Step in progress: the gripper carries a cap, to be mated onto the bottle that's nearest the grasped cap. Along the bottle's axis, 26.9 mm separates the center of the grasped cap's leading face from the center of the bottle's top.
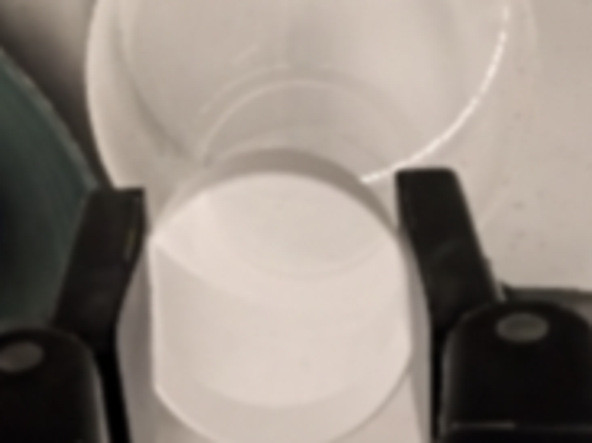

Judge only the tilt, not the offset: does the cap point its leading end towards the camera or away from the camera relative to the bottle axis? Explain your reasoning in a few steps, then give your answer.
If it were straight, the cap would be seen about 25° from end-on
It's seen about 12° from end-on
Its tail end leans 25 - 12 = 13° towards the camera, so its leading end points away from the camera
Answer: Away
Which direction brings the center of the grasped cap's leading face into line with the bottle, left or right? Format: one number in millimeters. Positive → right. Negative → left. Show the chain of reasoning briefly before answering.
Leading end at [275, 277], bottle at [303, 190]
Gap along the axis ≈ 26.9 mm
Pushed straight on, it lands at [283, 188]
Its miss has a component of 19.9 px left
Scale that way ≈ 7.76 px/mm
Offset = 19.9 / 7.76 = 2.6 mm
Answer: 2.6
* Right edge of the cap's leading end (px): [406, 288]
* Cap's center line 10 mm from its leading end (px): [274, 297]
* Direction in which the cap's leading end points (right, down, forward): [0.06, -0.07, 1.00]
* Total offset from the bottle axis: 2.6 mm
